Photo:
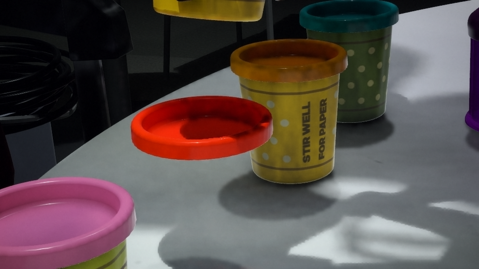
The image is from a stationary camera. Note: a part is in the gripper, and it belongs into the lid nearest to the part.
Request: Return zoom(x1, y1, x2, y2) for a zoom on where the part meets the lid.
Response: zoom(120, 0, 370, 250)
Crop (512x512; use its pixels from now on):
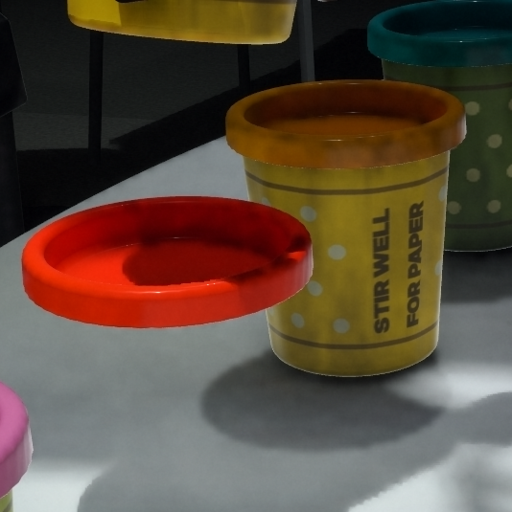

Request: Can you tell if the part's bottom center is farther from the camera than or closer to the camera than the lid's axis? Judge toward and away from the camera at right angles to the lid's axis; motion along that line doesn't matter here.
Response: closer

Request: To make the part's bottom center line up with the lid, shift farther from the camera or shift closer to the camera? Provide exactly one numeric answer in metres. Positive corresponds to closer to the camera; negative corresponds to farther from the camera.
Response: -0.004

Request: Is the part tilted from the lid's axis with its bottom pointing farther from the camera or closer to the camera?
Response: closer

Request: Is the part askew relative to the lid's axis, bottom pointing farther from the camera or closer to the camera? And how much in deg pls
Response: closer, 10 deg

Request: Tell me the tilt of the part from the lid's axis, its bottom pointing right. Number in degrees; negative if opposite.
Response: -9

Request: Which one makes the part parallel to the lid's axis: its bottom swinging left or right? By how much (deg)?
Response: right, 9 deg
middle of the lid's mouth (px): (166, 240)
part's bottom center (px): (178, 34)
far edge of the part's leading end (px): (174, 27)
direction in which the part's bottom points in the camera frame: [-0.10, 0.98, 0.18]
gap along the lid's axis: 0.038 m
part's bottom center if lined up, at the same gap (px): (150, 30)
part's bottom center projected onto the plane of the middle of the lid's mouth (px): (193, 246)
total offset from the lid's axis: 0.006 m
